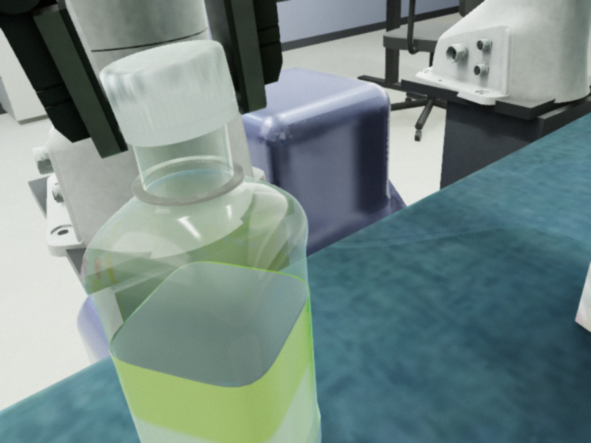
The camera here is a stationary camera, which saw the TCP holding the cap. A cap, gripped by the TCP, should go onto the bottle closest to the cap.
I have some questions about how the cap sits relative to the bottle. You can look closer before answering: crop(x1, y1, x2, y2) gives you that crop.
crop(120, 0, 390, 270)
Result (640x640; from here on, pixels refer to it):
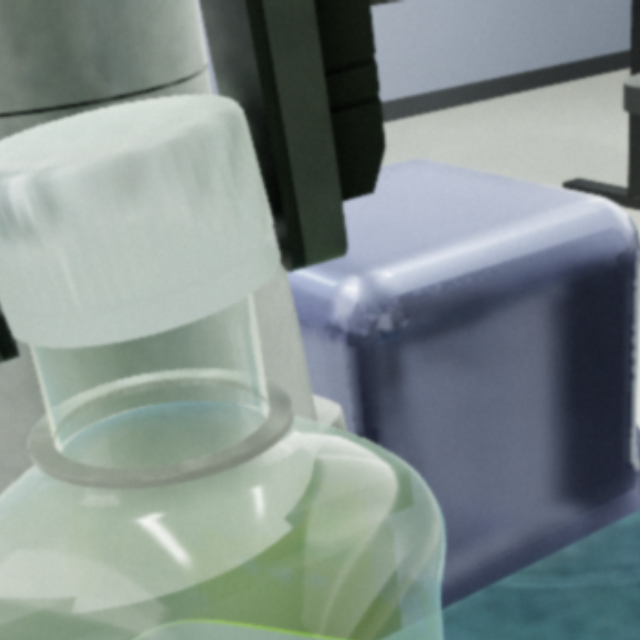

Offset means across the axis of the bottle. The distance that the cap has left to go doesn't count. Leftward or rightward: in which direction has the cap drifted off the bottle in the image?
Rightward

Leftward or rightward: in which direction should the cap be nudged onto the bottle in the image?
Leftward

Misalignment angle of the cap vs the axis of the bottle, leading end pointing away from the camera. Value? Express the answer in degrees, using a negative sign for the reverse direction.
0.6

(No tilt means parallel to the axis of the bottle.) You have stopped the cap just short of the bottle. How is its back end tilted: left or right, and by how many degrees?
Left, 6.8°

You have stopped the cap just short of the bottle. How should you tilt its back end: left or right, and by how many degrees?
Right, 6.8°
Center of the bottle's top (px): (162, 418)
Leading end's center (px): (145, 288)
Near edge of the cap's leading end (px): (154, 335)
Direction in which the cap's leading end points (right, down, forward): [0.18, 0.83, 0.52]

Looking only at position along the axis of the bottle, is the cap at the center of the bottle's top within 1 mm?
No
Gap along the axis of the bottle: 16.3 mm
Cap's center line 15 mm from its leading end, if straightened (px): (119, 154)
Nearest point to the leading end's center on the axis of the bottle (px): (137, 288)
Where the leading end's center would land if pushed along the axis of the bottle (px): (169, 418)
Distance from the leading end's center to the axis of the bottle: 0.9 mm
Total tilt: 6.9°
